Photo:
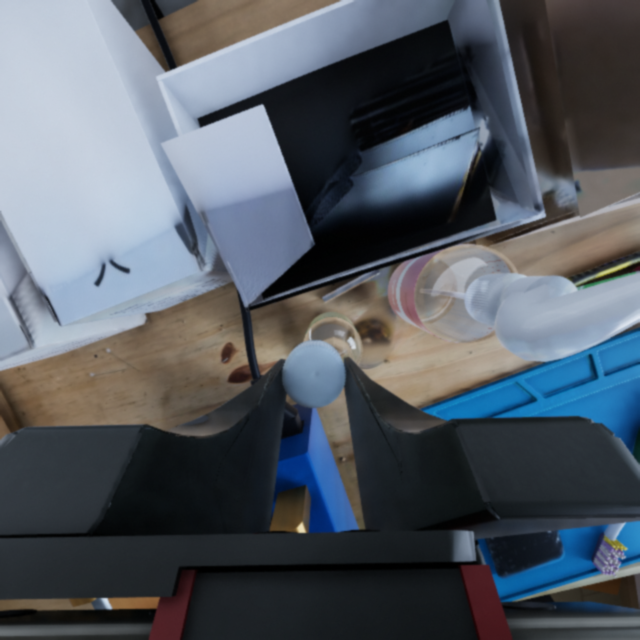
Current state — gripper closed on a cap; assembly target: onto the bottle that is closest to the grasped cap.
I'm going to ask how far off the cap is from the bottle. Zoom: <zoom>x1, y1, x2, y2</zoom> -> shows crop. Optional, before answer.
<zoom>230, 290, 380, 440</zoom>
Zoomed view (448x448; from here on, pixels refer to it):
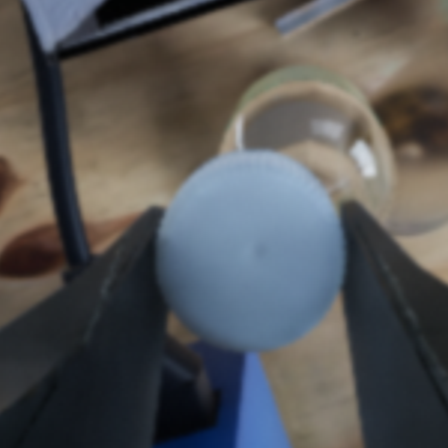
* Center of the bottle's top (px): [308, 227]
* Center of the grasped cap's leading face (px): [252, 232]
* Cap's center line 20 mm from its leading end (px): [250, 256]
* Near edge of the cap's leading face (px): [253, 148]
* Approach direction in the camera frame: [0.02, -0.14, 0.99]
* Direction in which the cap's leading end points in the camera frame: [0.00, -0.02, 1.00]
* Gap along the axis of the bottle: 6.3 mm
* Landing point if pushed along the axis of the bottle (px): [253, 222]

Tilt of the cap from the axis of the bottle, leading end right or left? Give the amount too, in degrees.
Left, 1°

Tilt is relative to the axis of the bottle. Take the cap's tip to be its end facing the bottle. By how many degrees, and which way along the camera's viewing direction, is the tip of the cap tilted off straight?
7° away from the camera

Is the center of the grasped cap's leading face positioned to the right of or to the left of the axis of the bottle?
Left

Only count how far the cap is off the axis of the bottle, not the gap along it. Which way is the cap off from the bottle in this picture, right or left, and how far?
Left, 10.8 mm
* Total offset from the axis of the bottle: 10.9 mm
